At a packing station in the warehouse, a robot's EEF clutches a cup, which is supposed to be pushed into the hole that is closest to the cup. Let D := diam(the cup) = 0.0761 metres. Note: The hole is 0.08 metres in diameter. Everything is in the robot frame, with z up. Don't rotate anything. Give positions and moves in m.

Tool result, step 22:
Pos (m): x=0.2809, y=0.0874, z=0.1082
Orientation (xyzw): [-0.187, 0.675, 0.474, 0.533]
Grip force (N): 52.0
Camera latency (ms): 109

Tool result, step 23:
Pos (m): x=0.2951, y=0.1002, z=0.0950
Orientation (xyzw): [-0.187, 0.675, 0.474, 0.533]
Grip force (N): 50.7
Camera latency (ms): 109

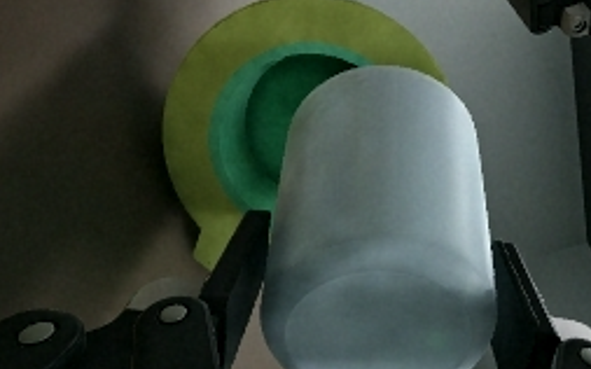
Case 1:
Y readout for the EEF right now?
0.1002 m
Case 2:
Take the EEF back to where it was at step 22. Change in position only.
x=-0.0142, y=-0.0128, z=0.0132
